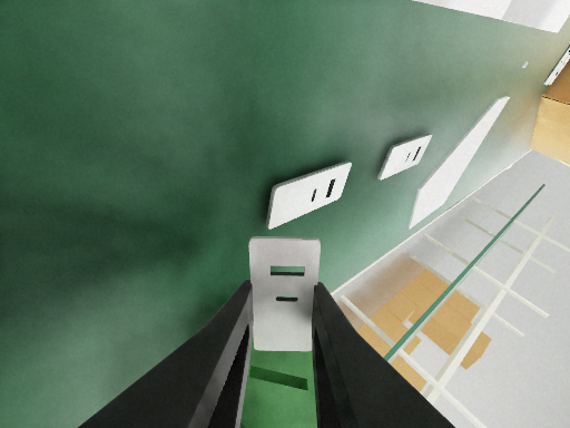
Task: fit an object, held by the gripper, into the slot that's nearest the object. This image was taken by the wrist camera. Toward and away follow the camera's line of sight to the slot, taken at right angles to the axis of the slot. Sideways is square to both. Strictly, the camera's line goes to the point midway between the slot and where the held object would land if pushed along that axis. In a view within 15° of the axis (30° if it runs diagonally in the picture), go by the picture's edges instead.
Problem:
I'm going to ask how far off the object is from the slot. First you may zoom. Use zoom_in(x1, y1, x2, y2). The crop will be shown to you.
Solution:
zoom_in(170, 208, 390, 428)
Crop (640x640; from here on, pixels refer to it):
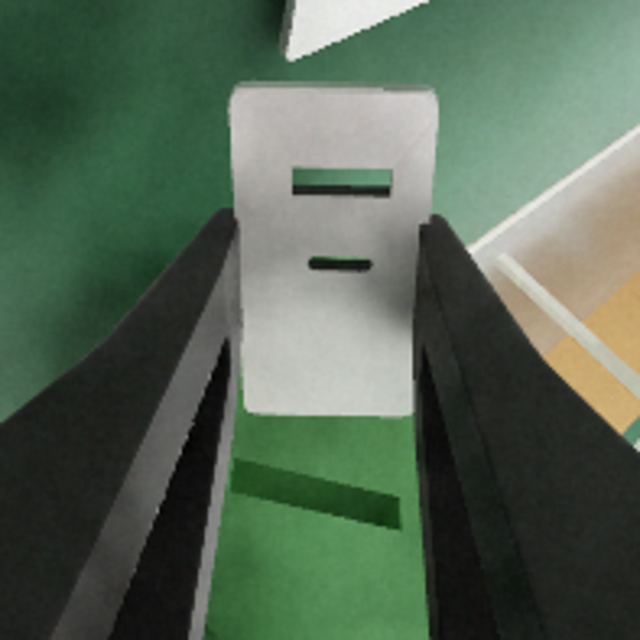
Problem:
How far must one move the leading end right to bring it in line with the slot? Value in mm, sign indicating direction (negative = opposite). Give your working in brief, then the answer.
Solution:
Leading end at [329, 408], slot at [317, 494]
Gap along the axis ≈ 17.9 mm
Pushed straight in, it lands at [287, 486]
Its miss has a component of 30.2 px left
Scale that way ≈ 7.15 px/mm
Offset = 30.2 / 7.15 = 4.2 mm
Answer: +4.2
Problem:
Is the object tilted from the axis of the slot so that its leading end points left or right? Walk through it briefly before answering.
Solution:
Leading end at [329, 408]
50 mm back along its center line: [334, 93]
If it were straight, that would be at [482, 123]
The difference has a component of 141.3 px left
At about 9.2 px/mm, that's 141.3 / 9.2 = 15.4 mm
Its back end leans asin(15.4 / 50) = 18° that way, so its leading end points right
Answer: Right
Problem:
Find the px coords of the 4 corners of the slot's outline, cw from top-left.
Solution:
[233, 457], [399, 497], [401, 531], [229, 491]
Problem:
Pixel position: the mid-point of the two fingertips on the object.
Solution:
[329, 248]
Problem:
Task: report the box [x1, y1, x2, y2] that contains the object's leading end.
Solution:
[244, 400, 413, 417]
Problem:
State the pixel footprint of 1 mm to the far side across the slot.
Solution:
6.1
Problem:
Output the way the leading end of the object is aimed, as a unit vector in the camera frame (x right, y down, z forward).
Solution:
[-0.01, 0.89, 0.46]
